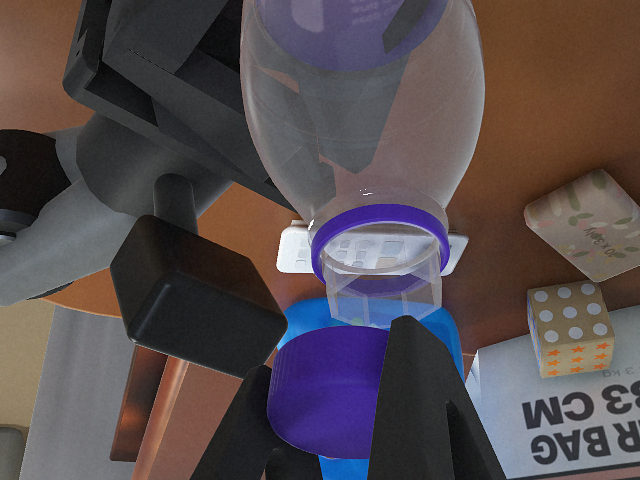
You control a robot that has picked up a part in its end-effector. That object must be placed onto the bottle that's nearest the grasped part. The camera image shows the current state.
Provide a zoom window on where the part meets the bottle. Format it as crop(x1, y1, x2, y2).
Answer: crop(180, 100, 560, 480)
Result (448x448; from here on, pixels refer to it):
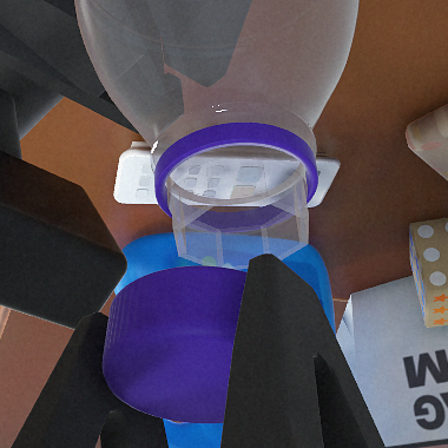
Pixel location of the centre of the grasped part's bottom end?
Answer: [202, 318]
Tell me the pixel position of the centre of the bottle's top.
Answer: [241, 236]
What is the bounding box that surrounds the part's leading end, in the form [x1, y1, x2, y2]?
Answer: [109, 264, 297, 363]
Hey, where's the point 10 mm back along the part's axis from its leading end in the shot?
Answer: [201, 376]
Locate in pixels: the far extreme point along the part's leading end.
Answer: [208, 363]
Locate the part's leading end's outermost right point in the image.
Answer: [297, 316]
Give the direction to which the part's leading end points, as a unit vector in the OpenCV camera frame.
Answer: [0.04, -0.75, 0.66]
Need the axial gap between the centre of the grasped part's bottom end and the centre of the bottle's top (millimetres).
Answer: 16.2 mm
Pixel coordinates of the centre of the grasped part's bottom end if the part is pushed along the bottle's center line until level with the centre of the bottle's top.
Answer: [196, 230]
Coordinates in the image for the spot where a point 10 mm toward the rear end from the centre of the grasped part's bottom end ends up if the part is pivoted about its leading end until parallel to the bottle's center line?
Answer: [207, 378]
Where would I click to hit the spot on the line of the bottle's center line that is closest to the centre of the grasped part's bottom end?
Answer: [251, 323]
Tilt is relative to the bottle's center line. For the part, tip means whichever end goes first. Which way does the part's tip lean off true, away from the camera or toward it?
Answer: Away
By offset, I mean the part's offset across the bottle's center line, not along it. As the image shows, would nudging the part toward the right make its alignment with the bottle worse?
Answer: No
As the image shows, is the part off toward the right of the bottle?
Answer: No
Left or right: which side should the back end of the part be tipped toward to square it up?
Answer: Right
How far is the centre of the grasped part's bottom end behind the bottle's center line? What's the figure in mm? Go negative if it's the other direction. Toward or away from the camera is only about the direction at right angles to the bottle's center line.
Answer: -3.3
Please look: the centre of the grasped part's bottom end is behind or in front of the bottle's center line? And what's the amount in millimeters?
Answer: In front, 3.3 mm
